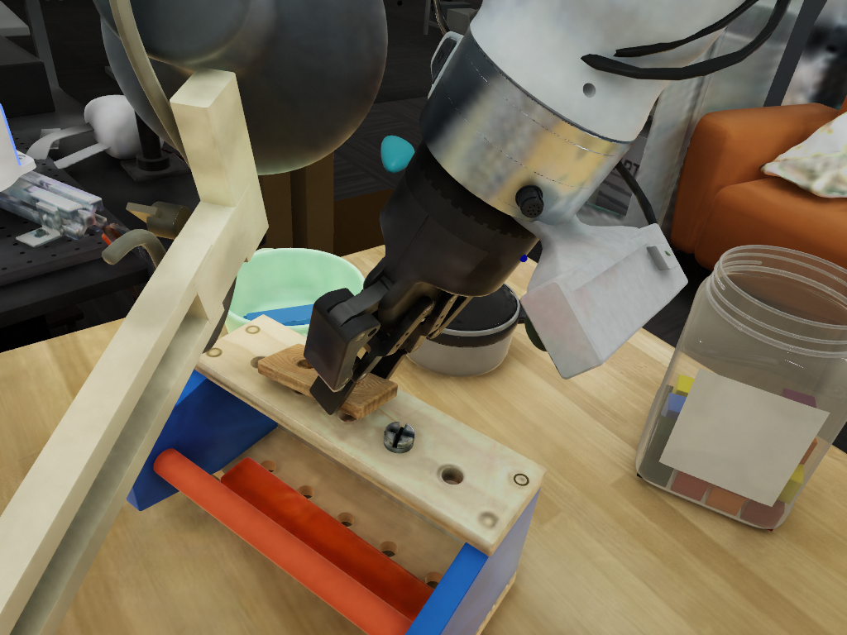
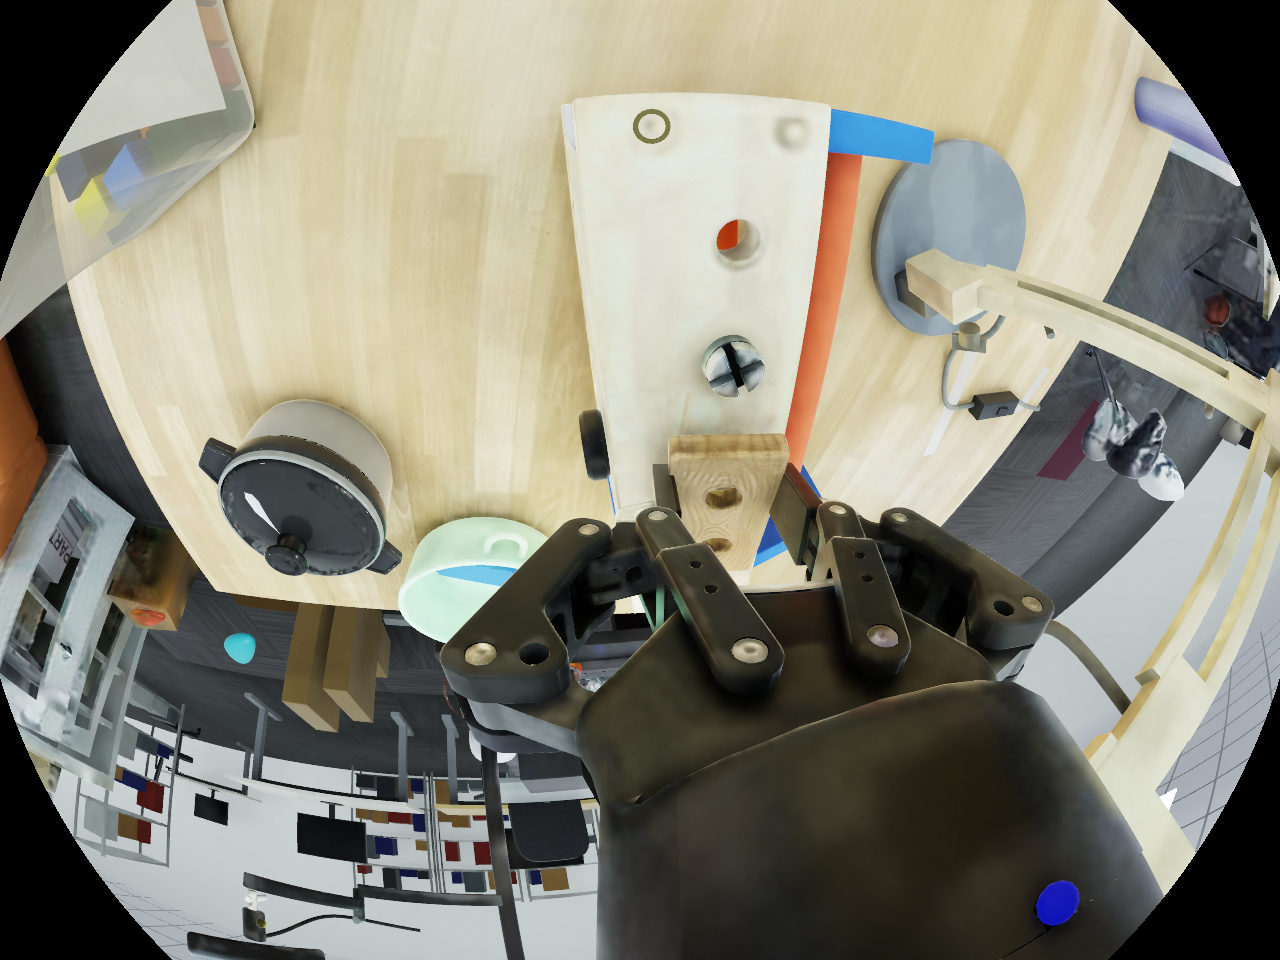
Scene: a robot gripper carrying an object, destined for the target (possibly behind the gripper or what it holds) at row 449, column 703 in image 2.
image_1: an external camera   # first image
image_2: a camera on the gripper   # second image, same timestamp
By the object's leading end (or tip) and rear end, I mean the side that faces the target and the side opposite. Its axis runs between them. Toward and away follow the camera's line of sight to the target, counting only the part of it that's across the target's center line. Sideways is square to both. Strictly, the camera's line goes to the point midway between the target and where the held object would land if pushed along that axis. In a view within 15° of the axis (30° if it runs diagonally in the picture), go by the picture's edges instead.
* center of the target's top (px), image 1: [357, 407]
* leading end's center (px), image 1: [326, 384]
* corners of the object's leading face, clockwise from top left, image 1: [256, 372], [298, 353], [398, 395], [359, 420]
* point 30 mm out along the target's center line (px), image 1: [358, 373]
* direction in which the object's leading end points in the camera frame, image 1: [-0.09, 0.92, 0.38]
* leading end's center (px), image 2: [716, 506]
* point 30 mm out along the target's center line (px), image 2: [726, 508]
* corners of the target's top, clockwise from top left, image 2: [570, 96], [833, 103], [746, 591], [632, 614]
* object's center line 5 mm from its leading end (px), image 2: [717, 516]
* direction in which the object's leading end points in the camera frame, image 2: [-0.01, -0.80, 0.60]
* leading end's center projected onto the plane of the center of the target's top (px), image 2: [710, 488]
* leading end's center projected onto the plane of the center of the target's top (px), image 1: [326, 395]
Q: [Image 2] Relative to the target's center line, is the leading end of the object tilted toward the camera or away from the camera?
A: toward
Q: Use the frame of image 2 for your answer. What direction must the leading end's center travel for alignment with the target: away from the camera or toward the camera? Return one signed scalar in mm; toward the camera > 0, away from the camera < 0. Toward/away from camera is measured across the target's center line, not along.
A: 23.6
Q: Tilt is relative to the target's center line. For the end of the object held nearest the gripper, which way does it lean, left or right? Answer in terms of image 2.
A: left
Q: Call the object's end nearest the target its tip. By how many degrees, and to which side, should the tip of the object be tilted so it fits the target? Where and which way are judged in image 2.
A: 12° to the left
